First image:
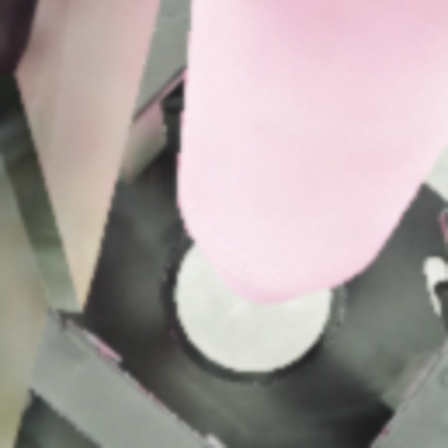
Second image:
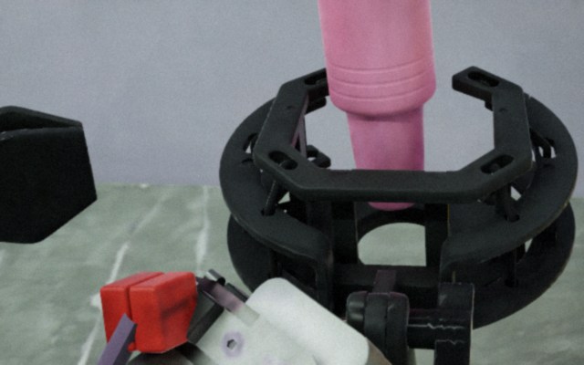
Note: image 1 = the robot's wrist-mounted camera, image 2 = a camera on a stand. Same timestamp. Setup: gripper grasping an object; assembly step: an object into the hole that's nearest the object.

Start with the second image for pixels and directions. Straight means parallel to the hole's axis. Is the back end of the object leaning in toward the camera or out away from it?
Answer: away

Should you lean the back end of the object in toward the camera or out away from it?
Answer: toward

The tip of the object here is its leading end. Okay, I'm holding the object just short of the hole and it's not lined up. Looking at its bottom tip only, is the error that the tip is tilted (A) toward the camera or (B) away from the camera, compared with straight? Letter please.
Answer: A

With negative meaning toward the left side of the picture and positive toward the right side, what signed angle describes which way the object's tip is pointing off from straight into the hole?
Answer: +4°

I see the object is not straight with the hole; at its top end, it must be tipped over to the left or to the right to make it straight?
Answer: It must be tipped to the right.

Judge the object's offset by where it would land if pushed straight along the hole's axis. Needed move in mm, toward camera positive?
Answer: 4.9 mm

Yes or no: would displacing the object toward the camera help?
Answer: Yes

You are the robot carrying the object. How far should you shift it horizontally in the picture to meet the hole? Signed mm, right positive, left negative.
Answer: +1.5 mm

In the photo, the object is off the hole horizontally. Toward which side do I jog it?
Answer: The right side

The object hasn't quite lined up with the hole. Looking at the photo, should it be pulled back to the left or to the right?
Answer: It should be pulled back to the right.
